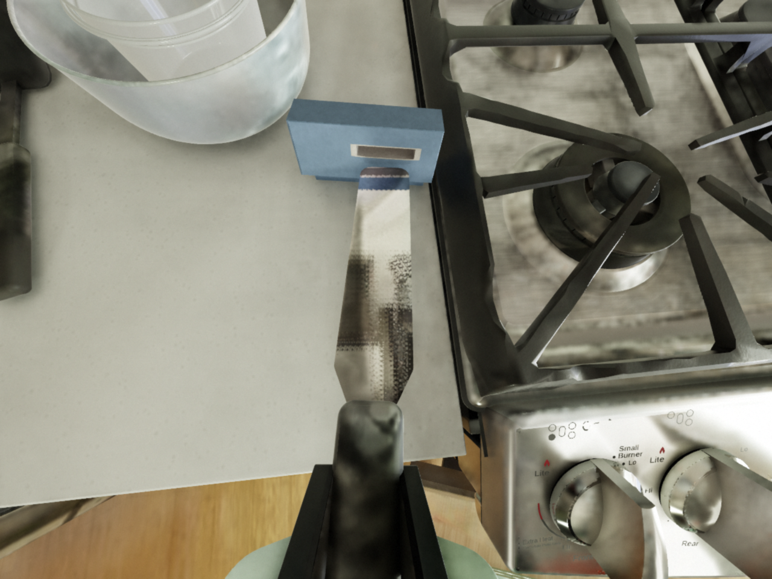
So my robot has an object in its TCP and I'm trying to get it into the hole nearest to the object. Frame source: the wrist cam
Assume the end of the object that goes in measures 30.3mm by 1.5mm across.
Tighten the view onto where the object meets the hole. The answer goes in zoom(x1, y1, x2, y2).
zoom(250, 110, 490, 350)
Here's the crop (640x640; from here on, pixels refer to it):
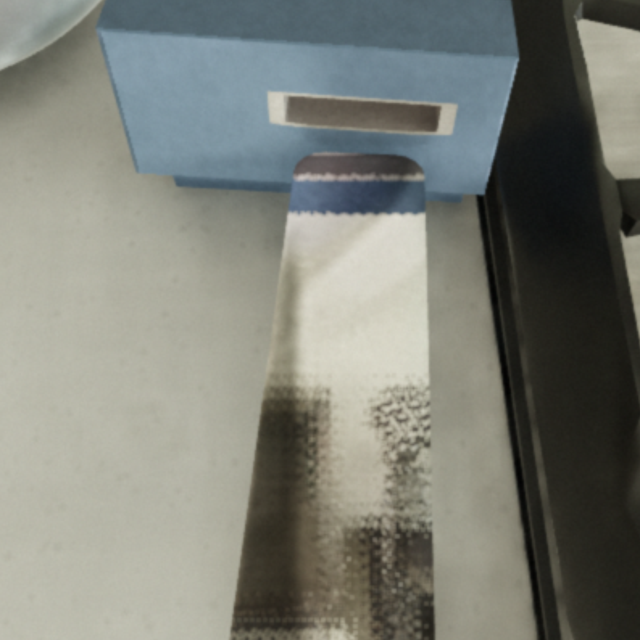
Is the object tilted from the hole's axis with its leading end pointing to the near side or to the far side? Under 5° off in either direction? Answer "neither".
neither
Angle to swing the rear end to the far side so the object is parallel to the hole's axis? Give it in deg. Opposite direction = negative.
-1
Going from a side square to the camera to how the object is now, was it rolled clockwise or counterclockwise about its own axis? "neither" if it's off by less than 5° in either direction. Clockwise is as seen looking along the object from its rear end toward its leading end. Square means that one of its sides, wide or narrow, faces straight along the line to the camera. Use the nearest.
neither
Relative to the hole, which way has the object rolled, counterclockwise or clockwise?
Counterclockwise
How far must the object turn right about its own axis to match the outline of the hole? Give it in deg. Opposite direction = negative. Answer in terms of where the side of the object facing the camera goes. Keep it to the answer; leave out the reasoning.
2
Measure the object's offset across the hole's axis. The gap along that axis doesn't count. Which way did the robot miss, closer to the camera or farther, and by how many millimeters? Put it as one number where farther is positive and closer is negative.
+7.5 mm
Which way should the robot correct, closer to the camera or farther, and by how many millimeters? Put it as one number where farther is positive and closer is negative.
-7.5 mm
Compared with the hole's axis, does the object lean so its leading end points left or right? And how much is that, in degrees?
0°
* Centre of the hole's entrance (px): [362, 114]
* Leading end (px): [360, 155]
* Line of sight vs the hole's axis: 34°
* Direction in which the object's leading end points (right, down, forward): [0.04, -0.89, 0.45]
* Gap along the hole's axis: 4.1 mm
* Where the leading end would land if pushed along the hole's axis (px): [360, 144]
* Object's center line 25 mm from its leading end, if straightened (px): [357, 231]
